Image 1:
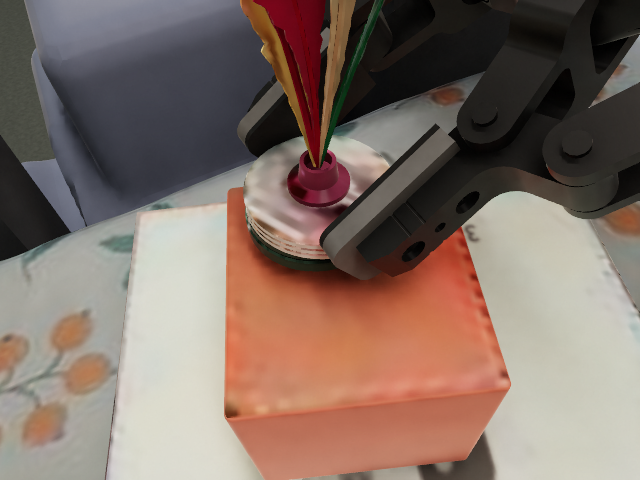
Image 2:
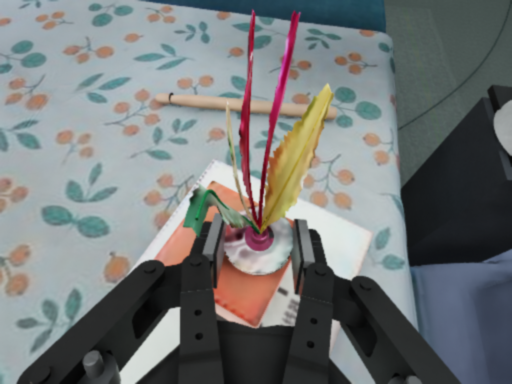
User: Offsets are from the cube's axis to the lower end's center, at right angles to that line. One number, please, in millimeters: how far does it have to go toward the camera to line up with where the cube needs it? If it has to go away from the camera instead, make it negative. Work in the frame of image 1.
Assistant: +15.5 mm
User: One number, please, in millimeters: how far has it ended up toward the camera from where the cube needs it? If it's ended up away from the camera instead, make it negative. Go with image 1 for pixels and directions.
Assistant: -15.5 mm
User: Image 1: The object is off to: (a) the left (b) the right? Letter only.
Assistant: a
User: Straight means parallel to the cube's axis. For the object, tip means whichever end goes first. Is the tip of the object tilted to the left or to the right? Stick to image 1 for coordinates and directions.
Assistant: The tip is tilted to the left.
